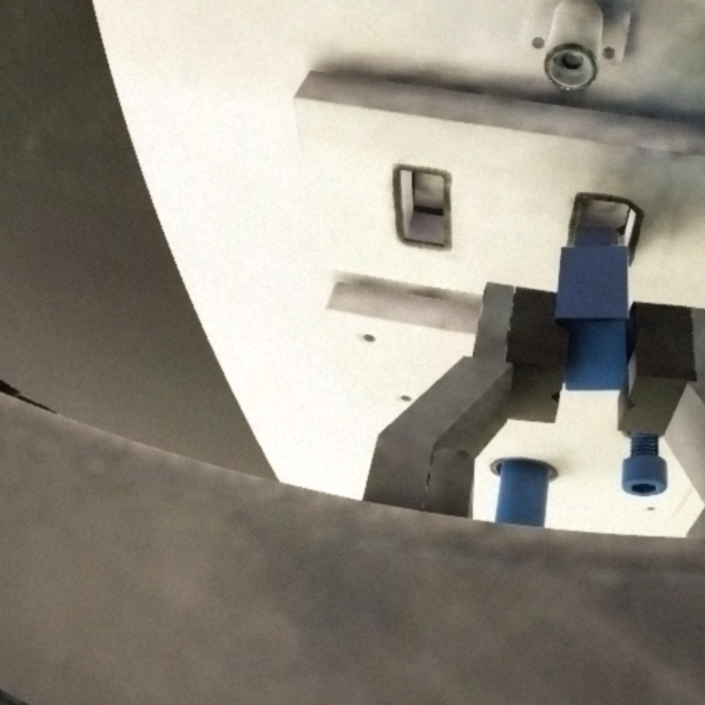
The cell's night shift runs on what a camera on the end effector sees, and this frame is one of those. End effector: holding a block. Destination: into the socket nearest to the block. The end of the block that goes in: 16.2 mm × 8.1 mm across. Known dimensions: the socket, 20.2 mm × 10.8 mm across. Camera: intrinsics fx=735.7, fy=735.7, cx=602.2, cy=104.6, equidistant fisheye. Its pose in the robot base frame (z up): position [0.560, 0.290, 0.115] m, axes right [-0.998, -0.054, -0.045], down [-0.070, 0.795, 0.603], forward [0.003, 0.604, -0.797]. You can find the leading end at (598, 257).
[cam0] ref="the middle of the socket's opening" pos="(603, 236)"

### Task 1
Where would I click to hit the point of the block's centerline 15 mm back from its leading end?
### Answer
(596, 316)
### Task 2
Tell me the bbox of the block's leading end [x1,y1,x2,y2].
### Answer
[575, 226, 621, 284]
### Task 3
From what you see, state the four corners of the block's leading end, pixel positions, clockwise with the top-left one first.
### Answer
(575, 227), (618, 226), (621, 284), (580, 284)
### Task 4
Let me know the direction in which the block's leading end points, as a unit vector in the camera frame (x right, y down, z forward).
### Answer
[0.02, -0.56, 0.83]
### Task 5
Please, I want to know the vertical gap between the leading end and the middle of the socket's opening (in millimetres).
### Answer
6.0
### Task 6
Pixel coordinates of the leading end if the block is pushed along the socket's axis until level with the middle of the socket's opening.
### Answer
(600, 234)
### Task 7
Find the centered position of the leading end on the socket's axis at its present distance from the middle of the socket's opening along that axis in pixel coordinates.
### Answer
(601, 259)
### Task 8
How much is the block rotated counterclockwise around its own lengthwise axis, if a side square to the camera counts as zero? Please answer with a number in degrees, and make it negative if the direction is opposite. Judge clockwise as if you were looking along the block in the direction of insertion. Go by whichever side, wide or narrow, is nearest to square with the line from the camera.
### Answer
4
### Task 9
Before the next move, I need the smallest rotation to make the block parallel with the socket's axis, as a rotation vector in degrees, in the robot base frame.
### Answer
[-3, 1, 0]
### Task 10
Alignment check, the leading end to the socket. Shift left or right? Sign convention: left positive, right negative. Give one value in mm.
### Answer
-0.6
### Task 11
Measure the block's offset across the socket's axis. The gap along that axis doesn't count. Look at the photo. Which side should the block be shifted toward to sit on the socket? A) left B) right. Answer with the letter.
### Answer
B
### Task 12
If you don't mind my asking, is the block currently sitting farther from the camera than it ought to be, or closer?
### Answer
closer
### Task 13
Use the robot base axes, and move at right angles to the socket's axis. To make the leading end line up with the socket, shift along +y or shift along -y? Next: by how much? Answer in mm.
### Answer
0.6 mm +y
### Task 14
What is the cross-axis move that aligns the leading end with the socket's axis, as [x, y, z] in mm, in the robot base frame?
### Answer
[-0.6, 0.6, 0.0]
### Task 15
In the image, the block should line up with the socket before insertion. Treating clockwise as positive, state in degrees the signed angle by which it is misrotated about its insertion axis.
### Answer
-11°
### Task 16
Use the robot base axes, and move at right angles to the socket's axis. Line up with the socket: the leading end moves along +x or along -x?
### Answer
-x
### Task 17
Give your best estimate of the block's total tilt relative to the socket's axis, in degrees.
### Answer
3
